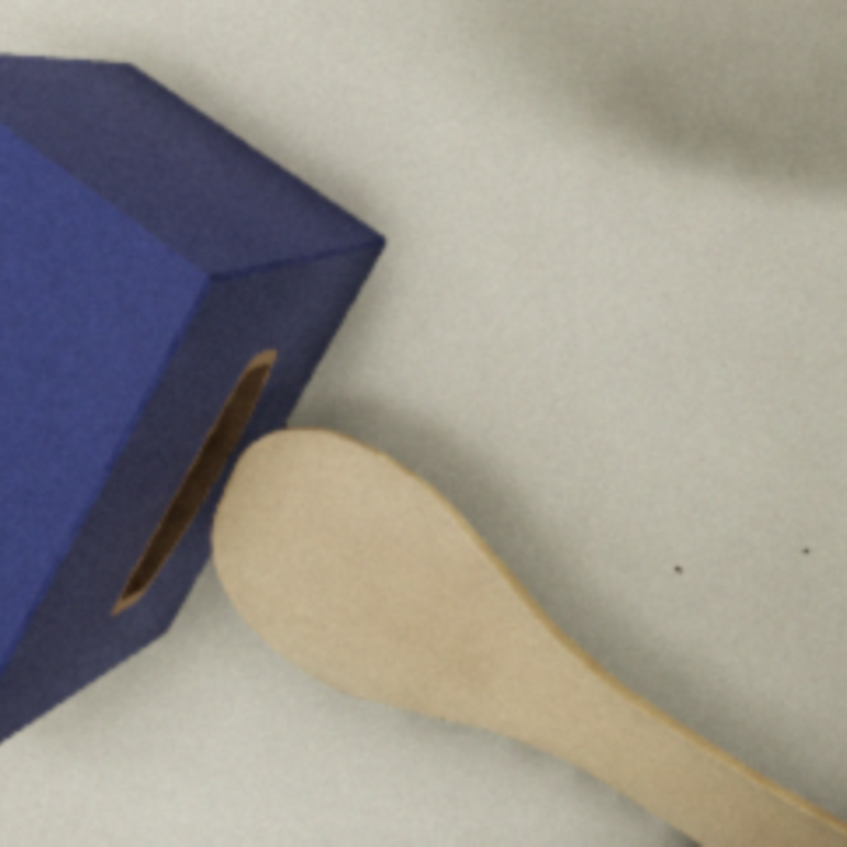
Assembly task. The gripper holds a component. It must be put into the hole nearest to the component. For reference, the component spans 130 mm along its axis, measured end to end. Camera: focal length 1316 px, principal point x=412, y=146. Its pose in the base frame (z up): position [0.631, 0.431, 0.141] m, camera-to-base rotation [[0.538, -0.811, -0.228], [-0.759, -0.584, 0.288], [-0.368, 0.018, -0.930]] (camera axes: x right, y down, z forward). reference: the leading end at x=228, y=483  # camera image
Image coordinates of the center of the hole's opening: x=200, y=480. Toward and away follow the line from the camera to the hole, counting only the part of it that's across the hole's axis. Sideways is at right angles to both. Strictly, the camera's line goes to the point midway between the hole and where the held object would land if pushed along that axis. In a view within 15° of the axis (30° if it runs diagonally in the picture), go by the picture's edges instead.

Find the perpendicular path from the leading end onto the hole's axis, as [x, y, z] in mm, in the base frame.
[0.6, 0.0, 4.5]
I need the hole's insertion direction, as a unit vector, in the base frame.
[-0.08, 1.00, 0.00]
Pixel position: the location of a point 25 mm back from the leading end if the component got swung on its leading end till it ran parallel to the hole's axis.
x=382, y=606
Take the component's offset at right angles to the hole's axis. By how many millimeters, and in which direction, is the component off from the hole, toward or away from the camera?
4.2 mm away from the camera
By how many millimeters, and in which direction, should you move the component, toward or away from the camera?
4.2 mm toward the camera
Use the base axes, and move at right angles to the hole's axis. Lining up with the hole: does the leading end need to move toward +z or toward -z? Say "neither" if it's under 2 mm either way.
+z
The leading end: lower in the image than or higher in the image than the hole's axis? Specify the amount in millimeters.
1.7 mm higher
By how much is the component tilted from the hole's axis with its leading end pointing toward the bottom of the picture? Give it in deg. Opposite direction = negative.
5
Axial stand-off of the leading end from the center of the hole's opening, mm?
2.0 mm
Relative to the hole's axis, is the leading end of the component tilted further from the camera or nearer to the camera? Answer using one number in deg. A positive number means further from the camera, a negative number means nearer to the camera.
3
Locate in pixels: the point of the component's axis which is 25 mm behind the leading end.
x=391, y=589
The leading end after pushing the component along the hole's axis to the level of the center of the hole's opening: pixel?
x=216, y=474
